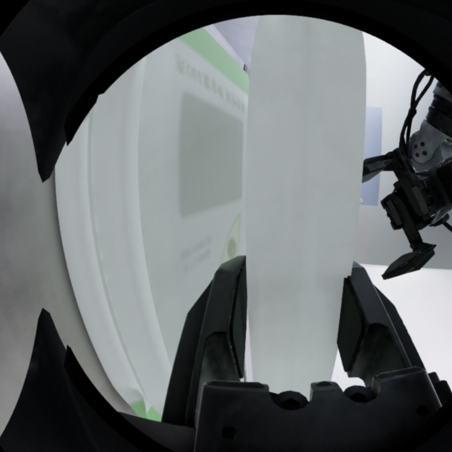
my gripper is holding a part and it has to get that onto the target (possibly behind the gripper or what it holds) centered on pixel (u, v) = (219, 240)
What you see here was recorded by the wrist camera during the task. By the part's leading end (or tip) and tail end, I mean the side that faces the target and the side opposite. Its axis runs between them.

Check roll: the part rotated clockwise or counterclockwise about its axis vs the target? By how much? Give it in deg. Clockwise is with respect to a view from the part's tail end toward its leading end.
Counterclockwise, 2.3 degrees
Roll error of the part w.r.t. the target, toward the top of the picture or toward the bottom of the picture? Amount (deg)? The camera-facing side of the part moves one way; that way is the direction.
Down, 2.3 degrees
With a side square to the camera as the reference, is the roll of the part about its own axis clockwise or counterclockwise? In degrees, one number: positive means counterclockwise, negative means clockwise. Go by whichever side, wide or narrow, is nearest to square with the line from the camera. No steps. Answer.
19.0
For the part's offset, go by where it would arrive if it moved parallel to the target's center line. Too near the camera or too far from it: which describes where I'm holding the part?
Too near the camera.
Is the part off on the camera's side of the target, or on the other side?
the camera's side
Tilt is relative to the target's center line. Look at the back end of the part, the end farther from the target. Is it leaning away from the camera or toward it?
Away
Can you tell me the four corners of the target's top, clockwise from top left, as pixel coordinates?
[149, 46], [253, 114], [253, 311], [192, 421]
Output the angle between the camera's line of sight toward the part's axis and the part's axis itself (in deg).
86.9 degrees
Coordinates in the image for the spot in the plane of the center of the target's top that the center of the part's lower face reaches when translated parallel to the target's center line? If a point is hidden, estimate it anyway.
[217, 240]
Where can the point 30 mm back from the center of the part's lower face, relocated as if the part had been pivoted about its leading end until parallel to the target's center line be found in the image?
[308, 248]
